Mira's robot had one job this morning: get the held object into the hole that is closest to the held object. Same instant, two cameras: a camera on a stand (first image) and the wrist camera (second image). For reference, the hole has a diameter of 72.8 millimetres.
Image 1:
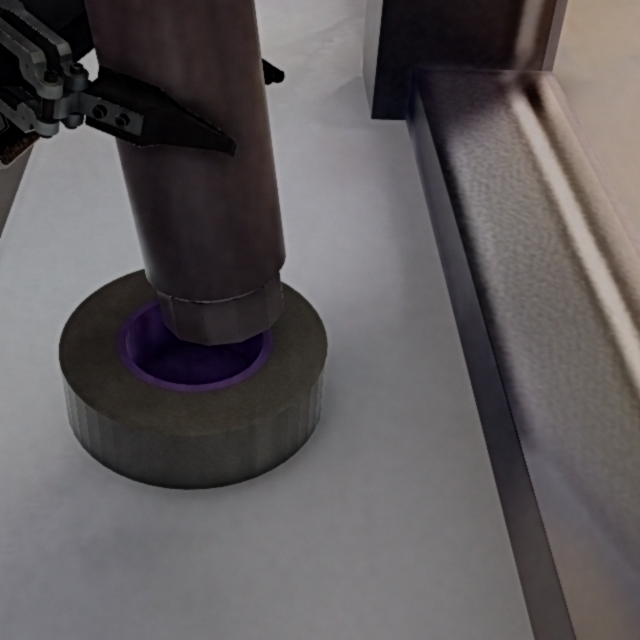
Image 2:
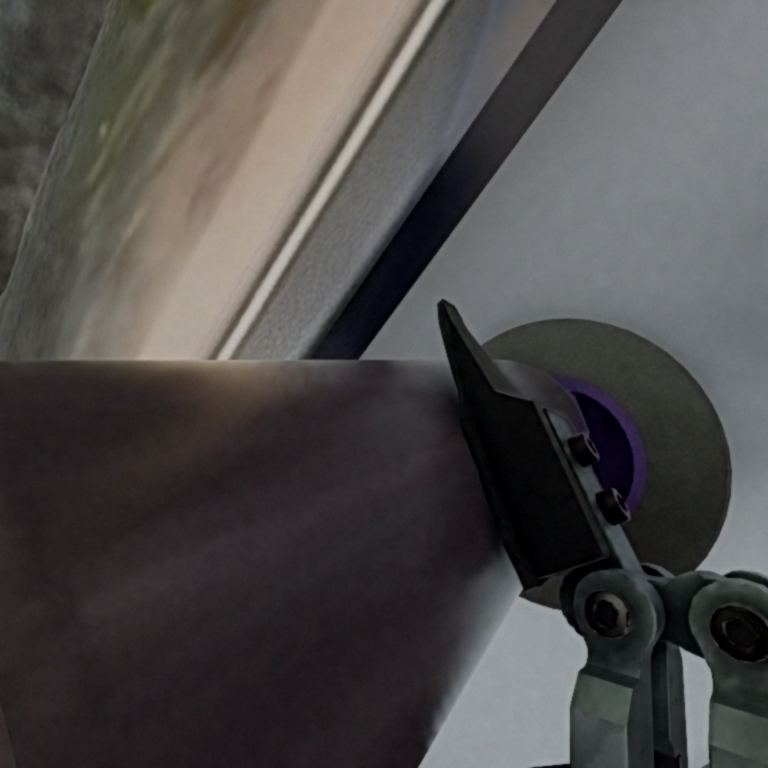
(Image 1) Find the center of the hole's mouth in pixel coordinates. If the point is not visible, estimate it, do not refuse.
[195, 338]

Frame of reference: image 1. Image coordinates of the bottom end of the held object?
[224, 308]

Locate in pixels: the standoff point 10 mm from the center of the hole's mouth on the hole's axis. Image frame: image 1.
[194, 324]

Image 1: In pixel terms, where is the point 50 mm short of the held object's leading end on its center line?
[209, 225]

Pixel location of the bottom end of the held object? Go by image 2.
[515, 434]

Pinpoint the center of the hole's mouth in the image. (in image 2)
[550, 459]

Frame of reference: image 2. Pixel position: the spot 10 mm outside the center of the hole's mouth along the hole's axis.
[544, 460]

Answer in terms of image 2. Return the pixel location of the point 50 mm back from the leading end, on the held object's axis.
[479, 453]

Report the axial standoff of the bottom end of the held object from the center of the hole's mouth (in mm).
22.7 mm

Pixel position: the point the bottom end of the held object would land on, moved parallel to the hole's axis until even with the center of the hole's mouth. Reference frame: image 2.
[530, 434]

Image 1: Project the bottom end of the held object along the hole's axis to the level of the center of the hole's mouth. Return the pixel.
[224, 341]

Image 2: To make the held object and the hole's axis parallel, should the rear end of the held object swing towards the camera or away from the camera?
Away

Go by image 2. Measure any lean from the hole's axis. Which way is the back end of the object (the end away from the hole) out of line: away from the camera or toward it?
Toward it

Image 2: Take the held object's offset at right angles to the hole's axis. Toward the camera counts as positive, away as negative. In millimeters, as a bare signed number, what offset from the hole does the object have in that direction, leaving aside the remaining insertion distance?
-8.1

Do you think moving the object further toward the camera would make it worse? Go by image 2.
No

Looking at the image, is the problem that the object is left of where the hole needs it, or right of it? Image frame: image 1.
It's right of it.
